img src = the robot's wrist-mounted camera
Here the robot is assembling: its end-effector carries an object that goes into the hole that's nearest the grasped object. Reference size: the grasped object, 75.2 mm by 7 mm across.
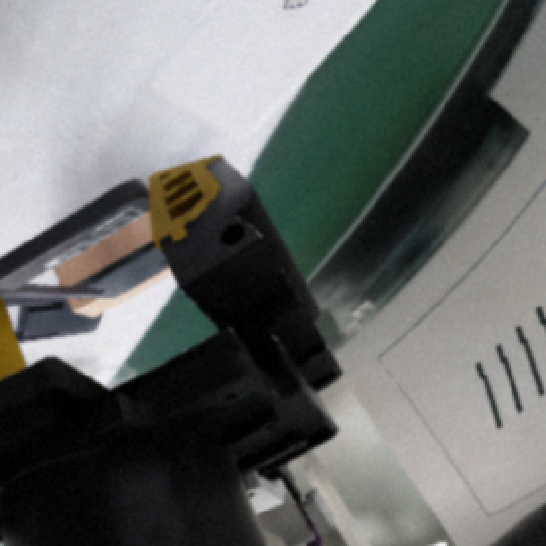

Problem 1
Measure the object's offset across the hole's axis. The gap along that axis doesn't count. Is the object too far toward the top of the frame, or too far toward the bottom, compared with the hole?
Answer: Too far toward the bottom
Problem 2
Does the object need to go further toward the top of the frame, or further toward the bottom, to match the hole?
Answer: Further toward the top
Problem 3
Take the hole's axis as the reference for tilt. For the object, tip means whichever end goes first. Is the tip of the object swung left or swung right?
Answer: It's swung right.
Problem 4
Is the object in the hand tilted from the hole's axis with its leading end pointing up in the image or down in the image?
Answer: up
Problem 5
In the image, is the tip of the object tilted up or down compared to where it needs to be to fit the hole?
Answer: up
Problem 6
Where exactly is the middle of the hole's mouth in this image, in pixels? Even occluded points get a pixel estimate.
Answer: x=132, y=261
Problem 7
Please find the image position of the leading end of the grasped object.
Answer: x=161, y=266
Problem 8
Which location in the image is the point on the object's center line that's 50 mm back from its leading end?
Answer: x=139, y=262
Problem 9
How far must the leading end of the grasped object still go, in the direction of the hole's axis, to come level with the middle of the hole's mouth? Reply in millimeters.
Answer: Hard to tell at this size: roughly 0 to 30 mm. A closer look would settle it.
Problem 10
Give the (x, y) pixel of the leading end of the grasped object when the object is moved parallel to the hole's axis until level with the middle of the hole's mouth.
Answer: x=162, y=268
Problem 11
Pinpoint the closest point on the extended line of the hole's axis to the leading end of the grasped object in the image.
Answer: x=130, y=259
